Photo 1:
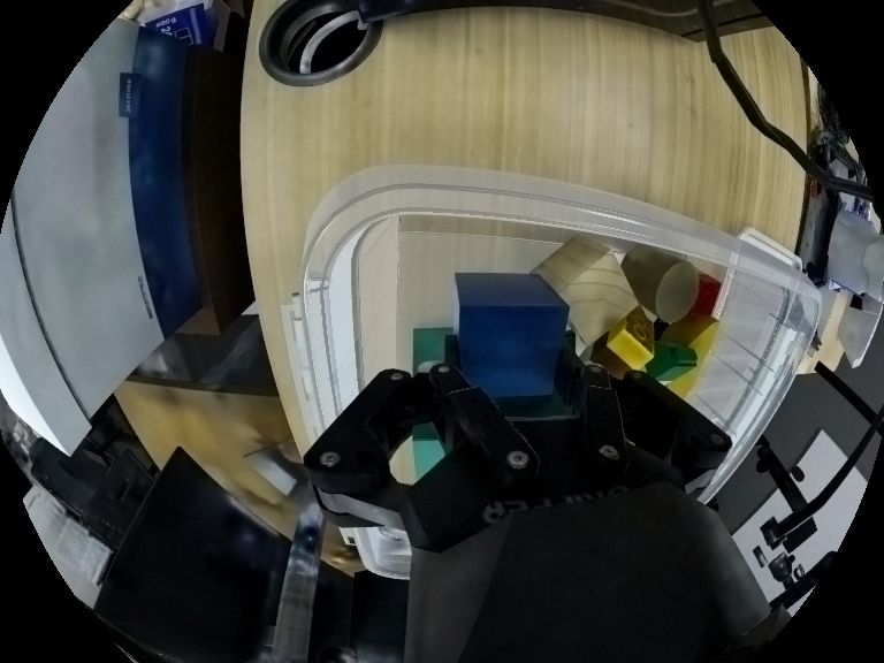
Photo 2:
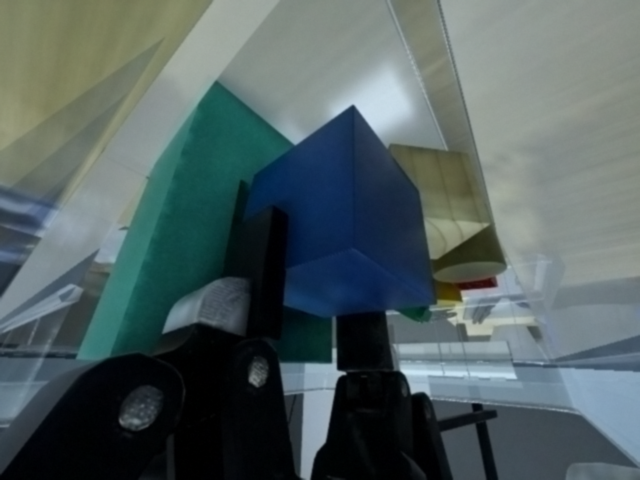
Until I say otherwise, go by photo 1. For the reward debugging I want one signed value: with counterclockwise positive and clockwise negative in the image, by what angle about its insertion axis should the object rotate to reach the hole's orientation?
3.8°
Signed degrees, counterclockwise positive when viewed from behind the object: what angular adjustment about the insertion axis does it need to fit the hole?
+3.8
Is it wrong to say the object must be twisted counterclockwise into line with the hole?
No
